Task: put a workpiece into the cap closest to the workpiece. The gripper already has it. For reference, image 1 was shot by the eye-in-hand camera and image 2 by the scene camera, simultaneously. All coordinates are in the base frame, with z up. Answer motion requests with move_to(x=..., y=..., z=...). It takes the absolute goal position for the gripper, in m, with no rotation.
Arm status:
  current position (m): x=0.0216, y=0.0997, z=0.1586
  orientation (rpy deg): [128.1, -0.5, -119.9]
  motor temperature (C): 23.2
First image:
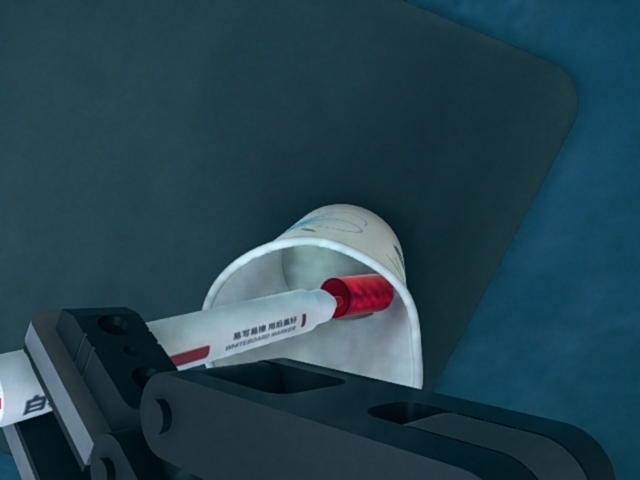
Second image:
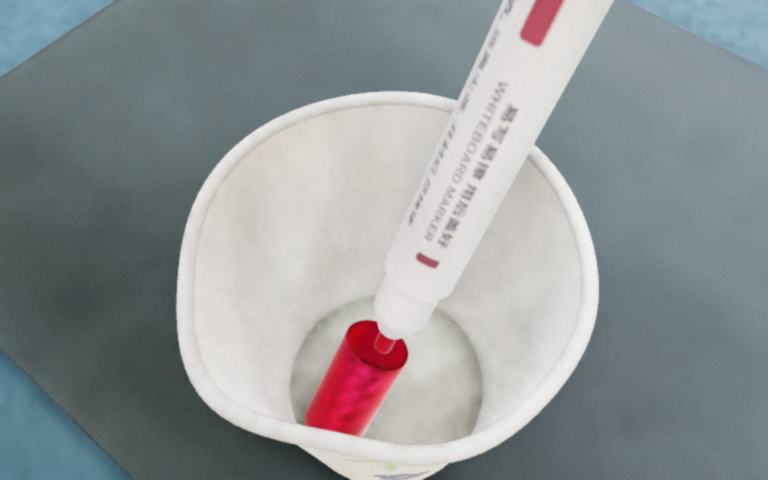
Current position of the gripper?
x=0.0216, y=0.0997, z=0.1586
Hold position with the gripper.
move_to(x=0.0216, y=0.0997, z=0.1586)
